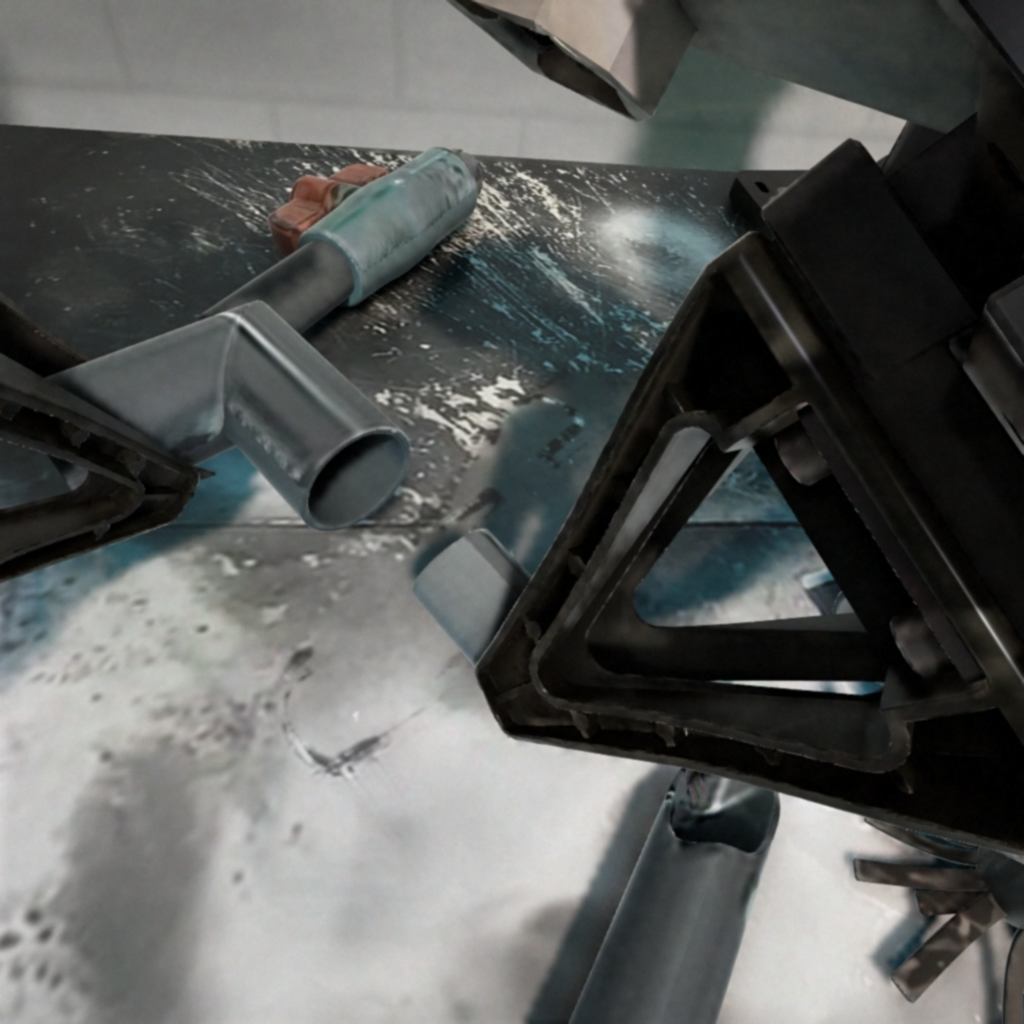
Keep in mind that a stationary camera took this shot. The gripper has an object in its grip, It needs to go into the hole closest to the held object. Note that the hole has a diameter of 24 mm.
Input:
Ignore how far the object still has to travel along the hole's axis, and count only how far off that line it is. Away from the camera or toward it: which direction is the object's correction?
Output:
Away from the camera.
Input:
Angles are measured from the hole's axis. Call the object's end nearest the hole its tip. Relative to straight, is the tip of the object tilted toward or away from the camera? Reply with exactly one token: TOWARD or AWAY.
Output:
TOWARD
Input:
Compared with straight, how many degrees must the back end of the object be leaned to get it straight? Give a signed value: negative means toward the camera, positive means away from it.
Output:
-6°
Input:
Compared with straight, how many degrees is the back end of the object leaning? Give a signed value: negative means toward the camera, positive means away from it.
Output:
+6°
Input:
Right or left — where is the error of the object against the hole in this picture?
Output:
Right
